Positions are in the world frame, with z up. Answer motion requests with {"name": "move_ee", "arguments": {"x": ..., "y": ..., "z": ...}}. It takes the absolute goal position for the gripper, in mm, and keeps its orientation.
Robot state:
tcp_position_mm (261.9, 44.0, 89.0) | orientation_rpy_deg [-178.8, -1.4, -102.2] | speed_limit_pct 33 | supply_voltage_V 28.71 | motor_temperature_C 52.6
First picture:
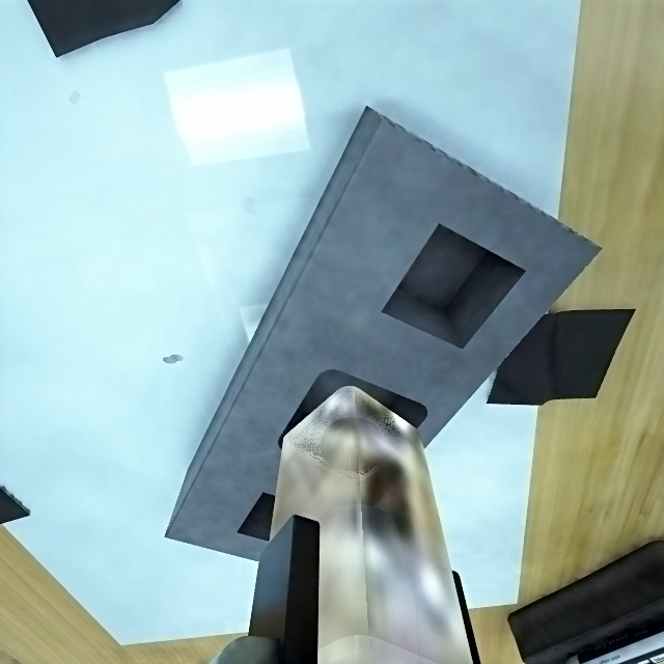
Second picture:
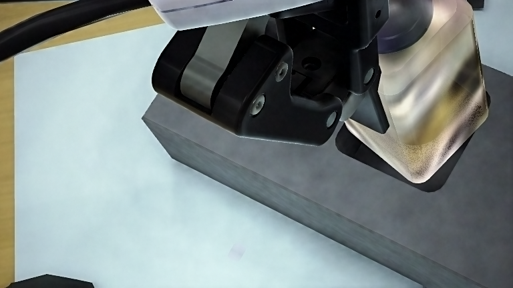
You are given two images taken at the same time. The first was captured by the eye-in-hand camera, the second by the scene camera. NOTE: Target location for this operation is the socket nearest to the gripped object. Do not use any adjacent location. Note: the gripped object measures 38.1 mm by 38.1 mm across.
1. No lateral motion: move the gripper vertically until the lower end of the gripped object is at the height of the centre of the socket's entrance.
{"name": "move_ee", "arguments": {"x": 261.9, "y": 44.0, "z": 86.9}}
